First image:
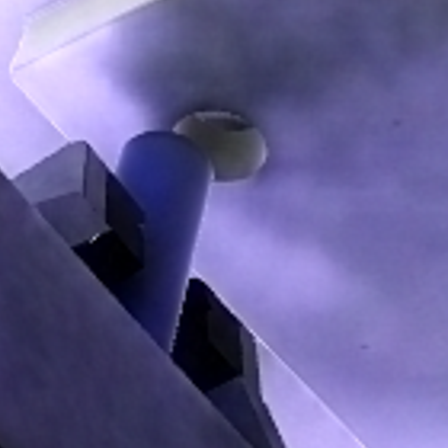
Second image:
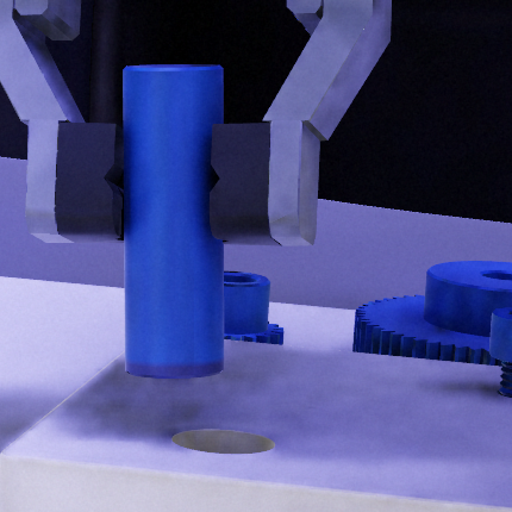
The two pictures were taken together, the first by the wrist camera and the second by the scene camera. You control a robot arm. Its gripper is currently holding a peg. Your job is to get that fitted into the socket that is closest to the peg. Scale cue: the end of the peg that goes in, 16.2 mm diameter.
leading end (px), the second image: (174, 372)
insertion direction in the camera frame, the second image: [-0.05, 0.98, 0.18]
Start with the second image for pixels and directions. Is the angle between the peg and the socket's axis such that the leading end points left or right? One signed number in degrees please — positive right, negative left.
4
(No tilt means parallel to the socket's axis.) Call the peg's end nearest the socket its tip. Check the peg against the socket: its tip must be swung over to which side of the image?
Left
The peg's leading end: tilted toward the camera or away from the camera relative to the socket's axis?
toward
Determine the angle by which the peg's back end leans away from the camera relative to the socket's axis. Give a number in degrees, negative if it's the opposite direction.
4
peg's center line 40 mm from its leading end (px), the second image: (171, 127)
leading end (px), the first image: (165, 167)
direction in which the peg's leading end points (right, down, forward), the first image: [0.18, -0.56, 0.81]
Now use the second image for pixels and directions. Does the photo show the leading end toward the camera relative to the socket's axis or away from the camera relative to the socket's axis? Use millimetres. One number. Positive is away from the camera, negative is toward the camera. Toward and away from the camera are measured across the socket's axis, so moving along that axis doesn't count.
-1.2
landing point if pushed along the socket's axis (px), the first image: (177, 122)
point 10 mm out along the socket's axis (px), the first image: (209, 188)
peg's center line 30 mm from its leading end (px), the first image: (129, 291)
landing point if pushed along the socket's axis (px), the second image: (170, 439)
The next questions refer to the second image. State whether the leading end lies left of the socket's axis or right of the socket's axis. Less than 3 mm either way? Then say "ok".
left
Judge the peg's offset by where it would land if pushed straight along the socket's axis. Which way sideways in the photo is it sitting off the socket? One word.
left
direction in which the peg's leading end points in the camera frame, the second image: [0.01, 0.99, 0.11]
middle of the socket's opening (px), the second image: (223, 440)
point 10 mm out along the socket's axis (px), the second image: (227, 381)
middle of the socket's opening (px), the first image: (218, 147)
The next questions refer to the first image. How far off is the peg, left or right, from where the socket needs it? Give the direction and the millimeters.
7.9 mm left
